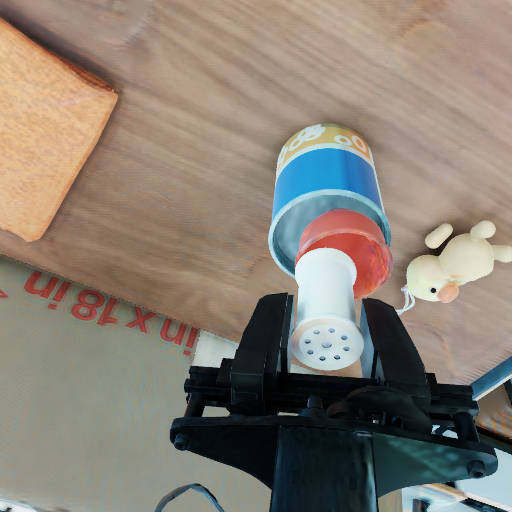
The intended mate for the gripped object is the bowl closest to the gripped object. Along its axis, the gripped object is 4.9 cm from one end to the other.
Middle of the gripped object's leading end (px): x=325, y=273
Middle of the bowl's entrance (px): x=343, y=268
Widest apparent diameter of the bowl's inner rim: 89 px
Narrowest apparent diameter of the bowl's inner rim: 64 px
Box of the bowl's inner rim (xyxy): [299, 233, 388, 298]
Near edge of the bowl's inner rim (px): x=341, y=233
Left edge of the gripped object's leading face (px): x=295, y=274
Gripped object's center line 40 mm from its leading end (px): x=326, y=329
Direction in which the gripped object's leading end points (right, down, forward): [0.11, -0.55, 0.83]
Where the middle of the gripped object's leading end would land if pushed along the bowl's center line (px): x=325, y=268
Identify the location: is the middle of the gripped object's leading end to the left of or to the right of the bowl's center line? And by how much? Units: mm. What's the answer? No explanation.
Left, 8.7 mm
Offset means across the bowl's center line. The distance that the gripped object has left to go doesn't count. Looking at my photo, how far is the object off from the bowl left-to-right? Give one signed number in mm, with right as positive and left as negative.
-8.7 mm
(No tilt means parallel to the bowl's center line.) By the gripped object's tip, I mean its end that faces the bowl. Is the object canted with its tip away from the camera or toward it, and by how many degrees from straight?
Tip away from the camera, 7°
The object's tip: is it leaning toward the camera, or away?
away
